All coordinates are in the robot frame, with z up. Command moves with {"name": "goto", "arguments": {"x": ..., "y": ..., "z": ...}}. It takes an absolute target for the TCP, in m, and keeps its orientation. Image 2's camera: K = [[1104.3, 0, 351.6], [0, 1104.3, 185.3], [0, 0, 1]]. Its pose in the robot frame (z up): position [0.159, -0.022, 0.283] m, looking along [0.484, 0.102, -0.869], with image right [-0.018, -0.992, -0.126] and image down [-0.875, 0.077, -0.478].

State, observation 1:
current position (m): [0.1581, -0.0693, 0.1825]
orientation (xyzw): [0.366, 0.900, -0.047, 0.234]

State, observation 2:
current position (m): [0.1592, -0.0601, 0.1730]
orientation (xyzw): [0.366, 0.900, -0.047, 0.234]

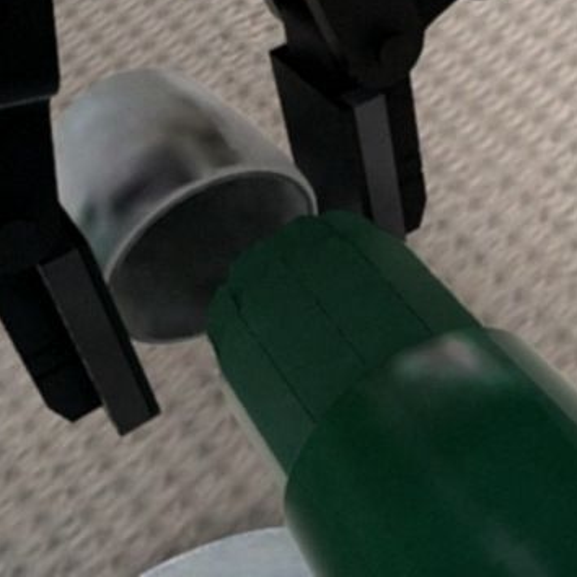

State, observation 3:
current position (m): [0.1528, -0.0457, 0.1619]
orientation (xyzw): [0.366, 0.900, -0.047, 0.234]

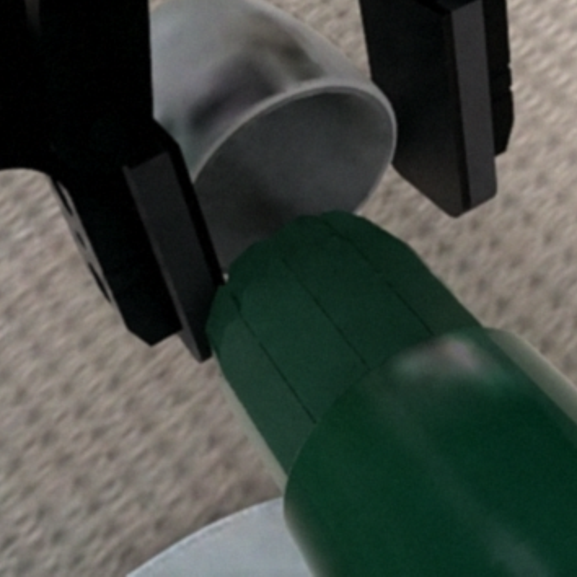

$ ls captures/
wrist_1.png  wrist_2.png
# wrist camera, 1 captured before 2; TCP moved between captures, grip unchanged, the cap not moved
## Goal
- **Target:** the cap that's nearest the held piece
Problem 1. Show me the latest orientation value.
[0.366, 0.900, -0.047, 0.234]
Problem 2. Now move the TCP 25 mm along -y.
{"name": "goto", "arguments": {"x": 0.1528, "y": -0.0707, "z": 0.1619}}
